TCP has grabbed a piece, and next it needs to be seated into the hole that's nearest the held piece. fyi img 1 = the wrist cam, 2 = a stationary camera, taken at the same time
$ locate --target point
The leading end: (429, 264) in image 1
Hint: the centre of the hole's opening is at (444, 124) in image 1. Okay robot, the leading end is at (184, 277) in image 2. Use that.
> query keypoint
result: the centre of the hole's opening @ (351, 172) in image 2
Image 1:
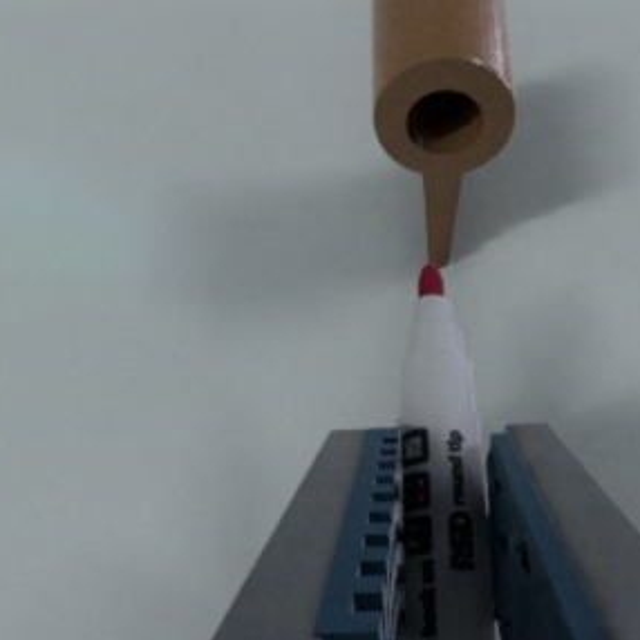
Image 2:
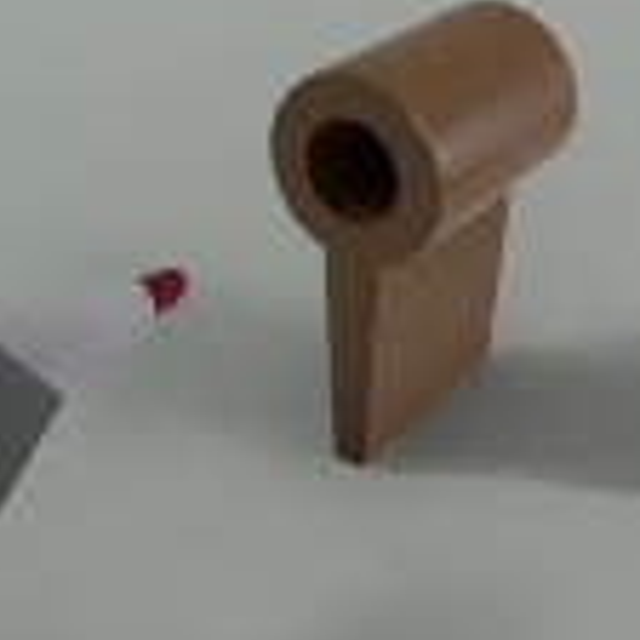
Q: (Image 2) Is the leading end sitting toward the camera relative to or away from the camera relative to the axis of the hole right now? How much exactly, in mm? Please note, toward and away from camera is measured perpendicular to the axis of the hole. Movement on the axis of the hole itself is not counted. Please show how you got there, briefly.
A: Image 2: leading end at (184, 277), hole at (351, 172)
Image 1: leading end at (429, 264), hole at (444, 124)
Let g be the gap along the axis, d the offset away from image 2's camera, and s the offset downward in image 2
s ≈ 0.1 mm
In image 2 it looks 20.0 mm out along the axis: 0.68 g + 0.73 d = 20.0
In image 1 it looks -3.6 mm across the axis (right is positive): -0.81 d + 0.59 s = -3.6
Solving: g = 24.6 mm, d = 4.5 mm
Answer: 4.5 mm away

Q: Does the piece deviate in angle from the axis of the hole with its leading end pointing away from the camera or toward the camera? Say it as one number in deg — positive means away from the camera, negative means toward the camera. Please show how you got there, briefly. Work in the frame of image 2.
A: If it were straight, the piece would be seen about 52° from end-on
It's seen about 50° from end-on
Its rear end leans 52 - 50 = 2° toward the camera, so its leading end points away from the camera
Answer: 2
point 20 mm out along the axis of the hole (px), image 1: (450, 228)
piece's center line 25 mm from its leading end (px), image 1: (436, 410)
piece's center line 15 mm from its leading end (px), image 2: (79, 337)
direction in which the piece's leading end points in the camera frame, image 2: [0.52, -0.43, 0.73]
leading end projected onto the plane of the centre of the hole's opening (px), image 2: (326, 188)
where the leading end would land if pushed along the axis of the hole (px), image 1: (424, 139)
